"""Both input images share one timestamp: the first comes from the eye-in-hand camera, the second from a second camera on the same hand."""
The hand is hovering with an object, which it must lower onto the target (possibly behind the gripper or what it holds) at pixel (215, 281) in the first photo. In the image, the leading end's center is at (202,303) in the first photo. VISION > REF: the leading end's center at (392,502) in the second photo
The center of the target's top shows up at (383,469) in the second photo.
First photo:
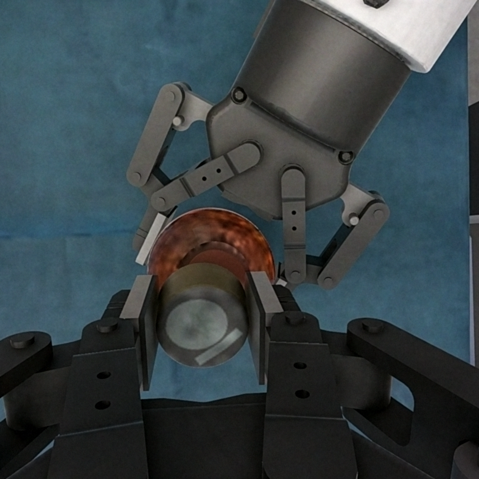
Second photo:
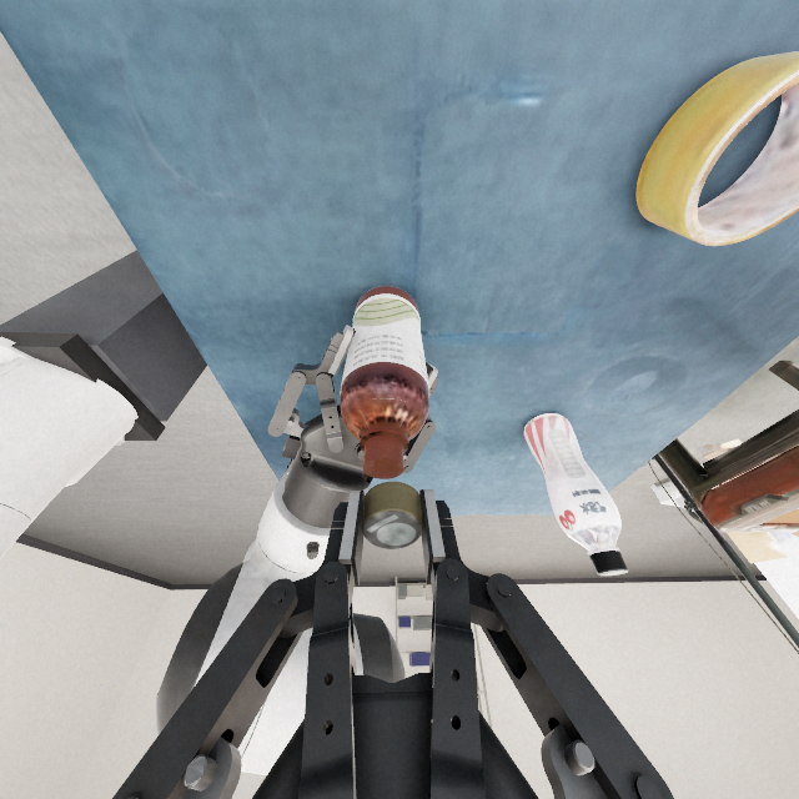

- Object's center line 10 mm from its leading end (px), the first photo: (202,317)
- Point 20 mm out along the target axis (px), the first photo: (217,286)
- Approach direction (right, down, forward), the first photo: [-0.09, 0.00, 1.00]
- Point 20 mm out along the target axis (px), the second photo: (382,501)
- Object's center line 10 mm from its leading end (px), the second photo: (392,518)
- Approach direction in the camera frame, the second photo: [-0.01, -0.73, 0.69]
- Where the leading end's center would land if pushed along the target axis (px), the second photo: (392,464)
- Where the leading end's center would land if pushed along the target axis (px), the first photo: (201,295)

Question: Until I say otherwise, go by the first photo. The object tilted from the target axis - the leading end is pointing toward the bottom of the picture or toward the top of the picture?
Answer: Up

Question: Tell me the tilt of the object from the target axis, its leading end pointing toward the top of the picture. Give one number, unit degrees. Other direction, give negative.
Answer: 18

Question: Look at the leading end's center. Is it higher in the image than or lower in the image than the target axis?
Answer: Lower

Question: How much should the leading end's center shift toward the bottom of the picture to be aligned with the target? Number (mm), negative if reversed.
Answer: -5.6
